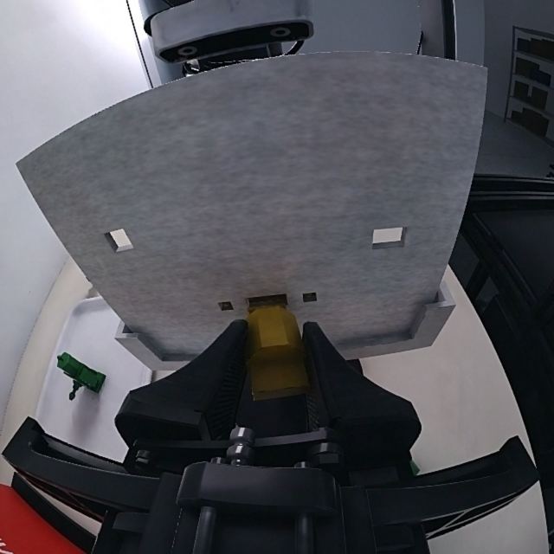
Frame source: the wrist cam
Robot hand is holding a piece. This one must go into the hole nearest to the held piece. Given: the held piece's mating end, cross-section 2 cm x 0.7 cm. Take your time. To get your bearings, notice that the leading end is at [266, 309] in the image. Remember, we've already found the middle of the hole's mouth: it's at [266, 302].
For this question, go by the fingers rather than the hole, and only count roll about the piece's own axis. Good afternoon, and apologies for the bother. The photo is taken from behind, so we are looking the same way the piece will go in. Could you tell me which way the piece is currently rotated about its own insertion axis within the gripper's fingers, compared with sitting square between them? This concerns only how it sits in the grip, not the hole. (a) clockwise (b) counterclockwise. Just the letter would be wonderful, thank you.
b

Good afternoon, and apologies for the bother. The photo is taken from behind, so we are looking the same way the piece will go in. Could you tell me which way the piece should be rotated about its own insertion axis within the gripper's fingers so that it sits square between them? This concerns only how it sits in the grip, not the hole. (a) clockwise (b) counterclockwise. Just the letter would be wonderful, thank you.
a

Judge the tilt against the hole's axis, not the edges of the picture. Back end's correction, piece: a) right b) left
b

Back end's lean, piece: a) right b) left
a

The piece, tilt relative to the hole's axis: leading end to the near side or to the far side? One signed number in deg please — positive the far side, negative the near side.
14

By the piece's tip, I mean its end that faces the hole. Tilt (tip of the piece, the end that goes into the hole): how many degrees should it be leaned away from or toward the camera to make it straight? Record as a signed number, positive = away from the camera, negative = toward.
-14°

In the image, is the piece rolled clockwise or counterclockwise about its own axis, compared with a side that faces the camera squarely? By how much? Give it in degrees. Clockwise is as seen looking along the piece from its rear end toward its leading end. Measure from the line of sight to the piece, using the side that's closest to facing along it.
Clockwise, 4°

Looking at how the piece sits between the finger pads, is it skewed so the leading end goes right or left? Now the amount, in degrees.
Left, 9°

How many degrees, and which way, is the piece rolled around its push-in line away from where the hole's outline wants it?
7° clockwise.

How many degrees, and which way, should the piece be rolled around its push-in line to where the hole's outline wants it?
7° counterclockwise.
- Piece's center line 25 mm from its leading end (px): [272, 343]
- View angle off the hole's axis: 51°
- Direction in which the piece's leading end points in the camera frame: [-0.14, -0.53, 0.84]
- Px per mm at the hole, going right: 1.9
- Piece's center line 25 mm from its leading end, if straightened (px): [265, 351]
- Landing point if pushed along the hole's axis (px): [266, 302]
